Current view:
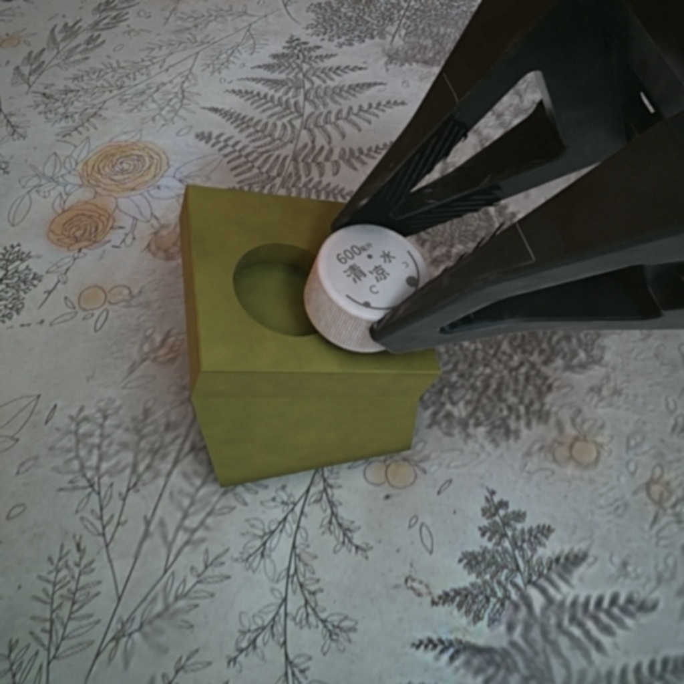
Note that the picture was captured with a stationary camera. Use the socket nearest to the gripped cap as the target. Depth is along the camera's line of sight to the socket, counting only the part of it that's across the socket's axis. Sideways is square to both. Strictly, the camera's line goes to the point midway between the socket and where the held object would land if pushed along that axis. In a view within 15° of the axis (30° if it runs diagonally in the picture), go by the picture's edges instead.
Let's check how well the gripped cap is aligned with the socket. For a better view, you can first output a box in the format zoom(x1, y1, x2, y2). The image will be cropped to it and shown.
zoom(230, 150, 560, 480)
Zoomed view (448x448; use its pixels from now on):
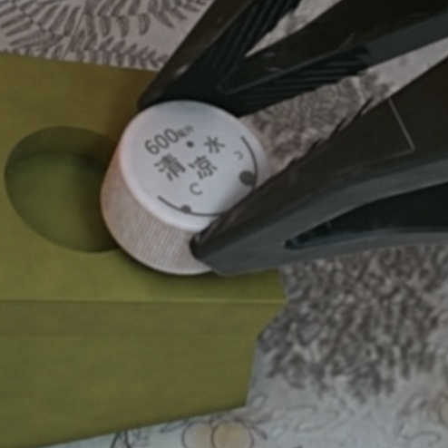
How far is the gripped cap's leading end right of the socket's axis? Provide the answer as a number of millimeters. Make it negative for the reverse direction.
17.9
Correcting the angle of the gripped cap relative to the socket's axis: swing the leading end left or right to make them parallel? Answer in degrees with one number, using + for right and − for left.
-4
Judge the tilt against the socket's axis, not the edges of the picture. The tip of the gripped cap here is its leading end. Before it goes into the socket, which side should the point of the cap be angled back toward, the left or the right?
It should be angled back toward the left.
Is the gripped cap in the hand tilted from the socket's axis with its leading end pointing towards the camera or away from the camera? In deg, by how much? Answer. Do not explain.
away, 6°
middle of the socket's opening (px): (80, 187)
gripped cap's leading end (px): (175, 206)
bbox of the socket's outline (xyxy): [4, 126, 153, 252]
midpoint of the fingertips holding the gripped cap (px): (176, 189)
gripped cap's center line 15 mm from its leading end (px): (196, 162)
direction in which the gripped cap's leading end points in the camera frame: [-0.23, 0.47, 0.85]
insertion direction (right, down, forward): [-0.33, 0.52, 0.79]
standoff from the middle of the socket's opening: 6.0 mm
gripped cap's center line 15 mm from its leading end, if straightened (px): (205, 159)
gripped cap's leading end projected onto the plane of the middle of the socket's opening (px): (165, 223)
